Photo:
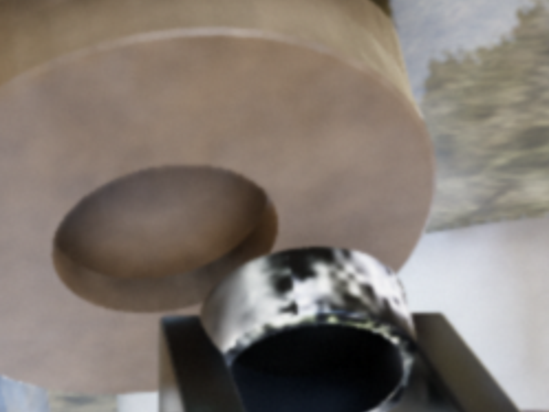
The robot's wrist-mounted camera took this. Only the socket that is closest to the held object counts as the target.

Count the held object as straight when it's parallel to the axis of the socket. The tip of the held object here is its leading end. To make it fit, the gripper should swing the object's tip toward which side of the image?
Left

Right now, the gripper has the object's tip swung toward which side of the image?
Right

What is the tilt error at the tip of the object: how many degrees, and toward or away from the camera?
3° away from the camera
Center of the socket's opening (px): (165, 243)
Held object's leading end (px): (301, 312)
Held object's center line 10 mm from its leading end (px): (312, 372)
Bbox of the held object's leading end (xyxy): [198, 245, 405, 371]
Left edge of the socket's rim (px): (55, 271)
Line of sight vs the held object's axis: 53°
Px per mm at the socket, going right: 6.9
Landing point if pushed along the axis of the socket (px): (275, 226)
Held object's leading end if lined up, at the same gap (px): (184, 330)
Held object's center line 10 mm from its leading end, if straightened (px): (319, 372)
